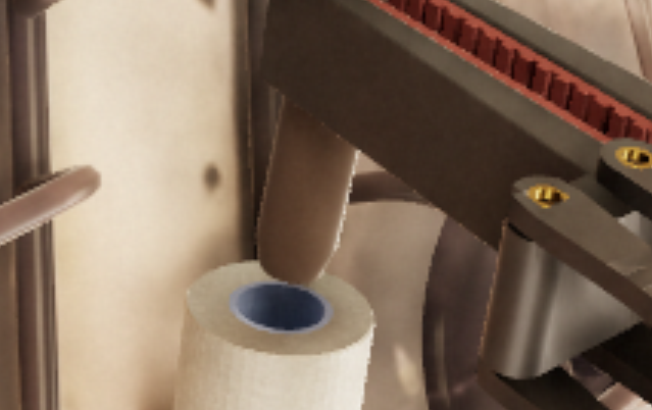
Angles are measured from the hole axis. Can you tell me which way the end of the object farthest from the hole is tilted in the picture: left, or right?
Right
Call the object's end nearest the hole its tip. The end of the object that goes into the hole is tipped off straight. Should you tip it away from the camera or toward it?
toward
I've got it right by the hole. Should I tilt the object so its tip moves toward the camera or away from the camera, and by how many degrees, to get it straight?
Tip toward the camera, 7°
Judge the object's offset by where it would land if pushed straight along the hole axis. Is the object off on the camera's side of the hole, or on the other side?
the camera's side
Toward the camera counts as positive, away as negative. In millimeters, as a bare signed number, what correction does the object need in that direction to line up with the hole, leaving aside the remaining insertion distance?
-2
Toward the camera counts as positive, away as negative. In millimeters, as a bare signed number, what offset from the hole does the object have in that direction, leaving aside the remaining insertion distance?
2
